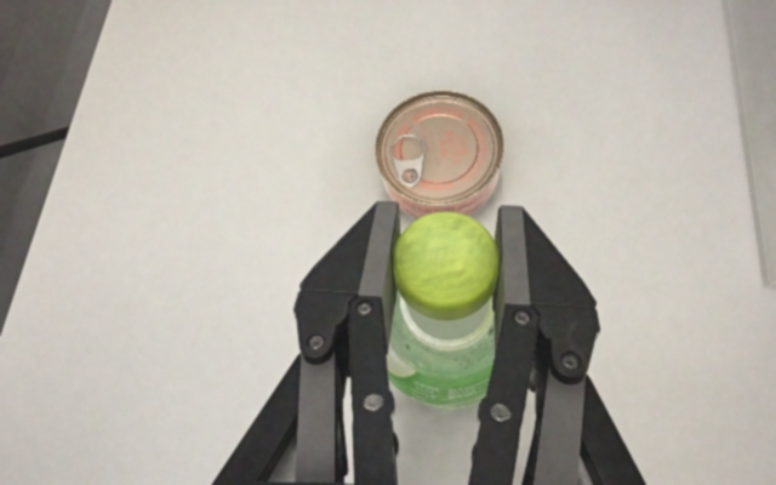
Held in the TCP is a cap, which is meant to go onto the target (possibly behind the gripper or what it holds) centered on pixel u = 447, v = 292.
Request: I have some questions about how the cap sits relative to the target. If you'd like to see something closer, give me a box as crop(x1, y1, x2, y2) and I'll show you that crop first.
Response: crop(340, 160, 530, 350)
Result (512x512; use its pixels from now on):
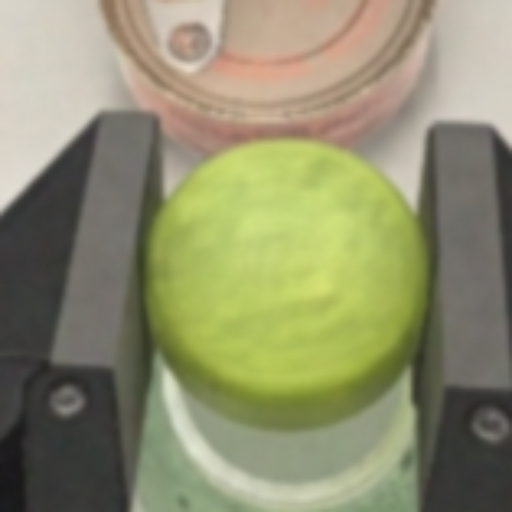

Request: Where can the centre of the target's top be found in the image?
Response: (290, 355)

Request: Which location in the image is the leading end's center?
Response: (285, 298)

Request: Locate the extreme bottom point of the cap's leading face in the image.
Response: (290, 433)

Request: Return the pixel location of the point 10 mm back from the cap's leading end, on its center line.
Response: (284, 266)

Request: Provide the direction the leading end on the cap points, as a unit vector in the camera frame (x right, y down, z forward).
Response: [0.11, 0.39, 0.91]

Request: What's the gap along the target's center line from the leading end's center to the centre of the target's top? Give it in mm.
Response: Hard to tell when looking along the axis: roughly 0 to 4 mm. A side view would settle it.

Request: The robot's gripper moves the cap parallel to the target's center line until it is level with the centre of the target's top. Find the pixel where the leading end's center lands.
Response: (286, 303)

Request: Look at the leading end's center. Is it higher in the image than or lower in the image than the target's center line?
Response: Higher

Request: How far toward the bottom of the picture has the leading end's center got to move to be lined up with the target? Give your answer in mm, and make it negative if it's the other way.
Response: +6.0

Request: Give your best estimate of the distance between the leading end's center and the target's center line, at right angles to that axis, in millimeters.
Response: 6.1 mm
